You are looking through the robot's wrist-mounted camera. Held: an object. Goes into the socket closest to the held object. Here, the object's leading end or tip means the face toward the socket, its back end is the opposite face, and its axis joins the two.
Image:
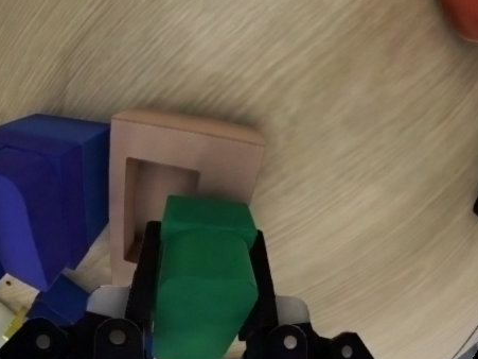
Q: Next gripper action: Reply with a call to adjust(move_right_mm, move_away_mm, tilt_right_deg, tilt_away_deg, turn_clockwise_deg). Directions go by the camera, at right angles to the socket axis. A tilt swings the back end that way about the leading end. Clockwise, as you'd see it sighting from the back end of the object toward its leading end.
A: adjust(-23.1, -1.9, -7, 2, 2)
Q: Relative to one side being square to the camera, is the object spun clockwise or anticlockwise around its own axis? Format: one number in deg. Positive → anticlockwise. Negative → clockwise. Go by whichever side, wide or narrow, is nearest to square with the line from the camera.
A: -9
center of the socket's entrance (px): [155, 223]
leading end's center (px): [196, 259]
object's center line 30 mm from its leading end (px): [196, 314]
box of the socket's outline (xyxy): [123, 156, 200, 274]
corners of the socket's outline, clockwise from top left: [126, 156], [200, 171], [179, 274], [123, 260]
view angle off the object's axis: 43°
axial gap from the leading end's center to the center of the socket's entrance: 0.0137 m
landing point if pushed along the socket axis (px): [199, 240]
